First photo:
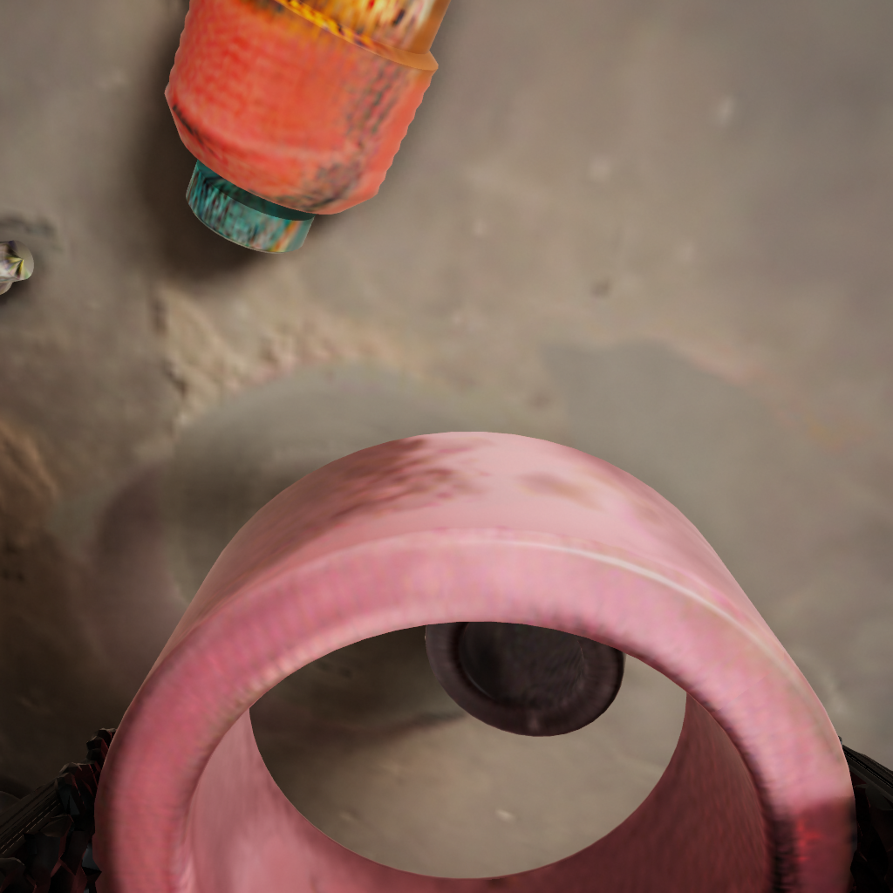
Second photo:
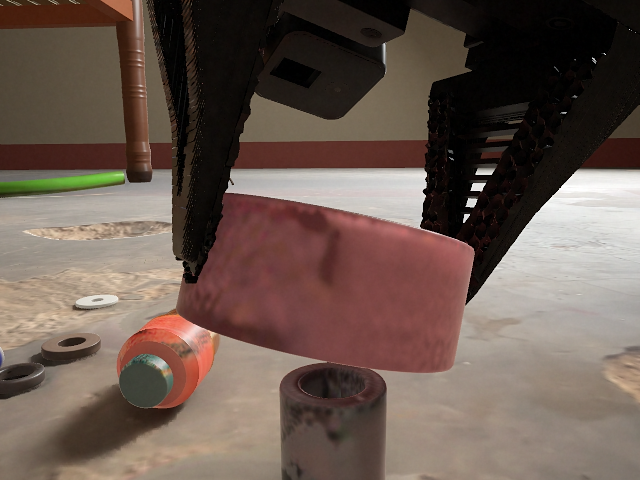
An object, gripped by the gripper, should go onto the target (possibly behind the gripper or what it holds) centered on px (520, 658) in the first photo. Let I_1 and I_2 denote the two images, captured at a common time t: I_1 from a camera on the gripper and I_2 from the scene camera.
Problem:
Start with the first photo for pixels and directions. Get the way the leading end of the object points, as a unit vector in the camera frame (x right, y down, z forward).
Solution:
[0.00, -0.30, 0.95]
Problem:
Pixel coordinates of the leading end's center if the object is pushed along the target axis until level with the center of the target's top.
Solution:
x=490, y=639
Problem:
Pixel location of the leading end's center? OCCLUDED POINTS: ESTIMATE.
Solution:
x=467, y=700
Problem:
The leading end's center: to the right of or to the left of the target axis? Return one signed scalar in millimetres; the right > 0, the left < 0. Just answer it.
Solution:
-5
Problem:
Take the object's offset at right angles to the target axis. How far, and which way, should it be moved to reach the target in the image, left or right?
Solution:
5 mm right
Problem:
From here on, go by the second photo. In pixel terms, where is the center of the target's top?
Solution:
x=332, y=382
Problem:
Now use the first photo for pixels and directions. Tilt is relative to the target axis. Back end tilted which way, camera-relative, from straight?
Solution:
Toward the camera.
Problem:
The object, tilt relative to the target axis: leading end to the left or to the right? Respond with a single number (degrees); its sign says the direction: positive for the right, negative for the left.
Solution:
-14
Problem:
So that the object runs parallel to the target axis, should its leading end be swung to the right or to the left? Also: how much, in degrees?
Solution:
14° right
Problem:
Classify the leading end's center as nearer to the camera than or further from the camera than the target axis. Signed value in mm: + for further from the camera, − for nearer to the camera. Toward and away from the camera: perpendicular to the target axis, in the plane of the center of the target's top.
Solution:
-1
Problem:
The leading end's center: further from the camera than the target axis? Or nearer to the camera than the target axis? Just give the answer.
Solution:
nearer
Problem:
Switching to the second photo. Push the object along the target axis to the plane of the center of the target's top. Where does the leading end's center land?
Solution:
x=314, y=381
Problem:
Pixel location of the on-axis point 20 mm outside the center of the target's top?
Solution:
x=332, y=307
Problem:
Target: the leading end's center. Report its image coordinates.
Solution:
x=314, y=334
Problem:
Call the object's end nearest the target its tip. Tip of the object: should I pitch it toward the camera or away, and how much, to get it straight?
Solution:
Away, 12°
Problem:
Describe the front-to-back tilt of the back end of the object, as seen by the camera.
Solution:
Leaning away from the camera
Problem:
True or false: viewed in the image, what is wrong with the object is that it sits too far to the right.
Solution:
False
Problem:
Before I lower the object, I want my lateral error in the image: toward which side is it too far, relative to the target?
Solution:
The left.
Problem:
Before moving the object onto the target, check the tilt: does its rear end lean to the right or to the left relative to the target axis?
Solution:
right
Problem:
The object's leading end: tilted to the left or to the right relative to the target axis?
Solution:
left
